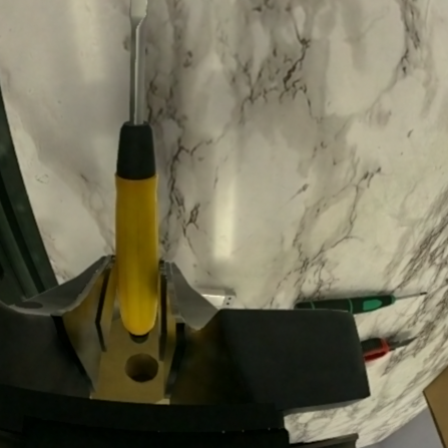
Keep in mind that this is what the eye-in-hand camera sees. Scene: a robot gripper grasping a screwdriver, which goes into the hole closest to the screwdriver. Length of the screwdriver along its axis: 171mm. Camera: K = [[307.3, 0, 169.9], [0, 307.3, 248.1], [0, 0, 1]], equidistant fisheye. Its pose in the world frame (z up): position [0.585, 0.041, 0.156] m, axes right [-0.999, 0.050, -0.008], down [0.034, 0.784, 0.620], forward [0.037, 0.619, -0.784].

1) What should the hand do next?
Move the screwdriver 3.3 mm closer to the camera. Then slide it straight in.

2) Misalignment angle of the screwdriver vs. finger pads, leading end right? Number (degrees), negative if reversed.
1

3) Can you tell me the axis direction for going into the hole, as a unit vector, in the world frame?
[0.10, 0.99, 0.00]

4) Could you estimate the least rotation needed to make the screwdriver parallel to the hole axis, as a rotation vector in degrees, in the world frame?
[-1, 0, 0]

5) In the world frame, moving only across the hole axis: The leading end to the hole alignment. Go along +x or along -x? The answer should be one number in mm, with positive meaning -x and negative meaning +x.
0.9

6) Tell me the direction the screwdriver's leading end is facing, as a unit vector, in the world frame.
[0.10, 0.99, 0.02]
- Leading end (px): (139, 338)
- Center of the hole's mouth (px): (141, 367)
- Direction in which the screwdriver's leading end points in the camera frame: [-0.05, 0.79, 0.61]
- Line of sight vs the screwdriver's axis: 36 degrees
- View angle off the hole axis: 29 degrees
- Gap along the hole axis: 29.5 mm
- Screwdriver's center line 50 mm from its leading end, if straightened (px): (137, 278)
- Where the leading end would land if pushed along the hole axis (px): (140, 363)
